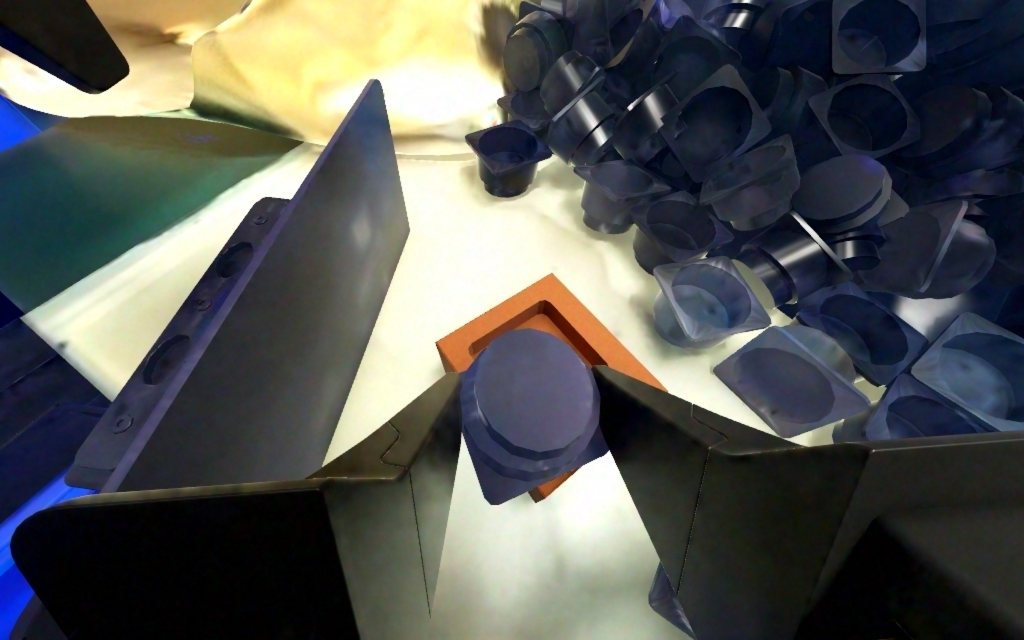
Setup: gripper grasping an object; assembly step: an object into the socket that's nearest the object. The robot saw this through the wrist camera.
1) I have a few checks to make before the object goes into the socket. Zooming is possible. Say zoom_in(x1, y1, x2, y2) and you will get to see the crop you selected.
zoom_in(270, 70, 840, 640)
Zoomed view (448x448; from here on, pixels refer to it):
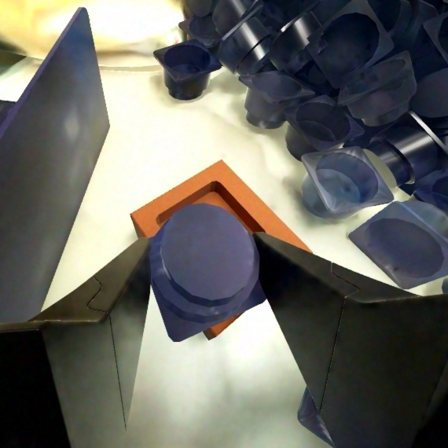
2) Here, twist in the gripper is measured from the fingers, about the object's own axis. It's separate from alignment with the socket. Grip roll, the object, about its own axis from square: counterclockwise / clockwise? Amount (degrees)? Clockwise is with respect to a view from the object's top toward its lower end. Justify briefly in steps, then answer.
Across its lower end, its midline runs from (152, 290) to (244, 252)
Square in the fingers, that would run from (150, 273) to (250, 267)
So it's rolled about 19° counterclockwise
Answer: 19 deg counterclockwise
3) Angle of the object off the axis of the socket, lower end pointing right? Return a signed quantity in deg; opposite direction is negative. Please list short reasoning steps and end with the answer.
Lower end at (200, 270)
20 mm back along its center line: (205, 255)
If it were straight, that would be at (204, 256)
The difference has a component of 0.0 px left
At about 2.77 px/mm, that's 0.0 / 2.77 = 0.0 mm
Its top leans asin(0.0 / 20) = 0° that way
Answer: 0
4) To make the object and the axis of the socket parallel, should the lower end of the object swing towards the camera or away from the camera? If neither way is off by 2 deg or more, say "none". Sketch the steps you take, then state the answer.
If it were straight, the object would be seen about 16° from end-on
It's seen about 16° from end-on
Its top leans 16 - 16 = 0°
Answer: none
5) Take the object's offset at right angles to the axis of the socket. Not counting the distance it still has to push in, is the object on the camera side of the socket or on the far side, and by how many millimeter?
On the camera side, 27.9 mm.
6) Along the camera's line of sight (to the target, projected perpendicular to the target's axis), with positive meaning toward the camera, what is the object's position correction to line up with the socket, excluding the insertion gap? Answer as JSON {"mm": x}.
{"mm": -27.9}
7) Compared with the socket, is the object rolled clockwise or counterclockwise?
clockwise
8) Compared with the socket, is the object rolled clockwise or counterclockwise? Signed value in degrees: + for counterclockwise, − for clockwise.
-14
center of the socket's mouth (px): (211, 226)
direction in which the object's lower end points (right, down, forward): [-0.04, 0.51, 0.86]
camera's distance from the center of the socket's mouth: 14.5 cm
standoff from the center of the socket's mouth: 14.9 mm
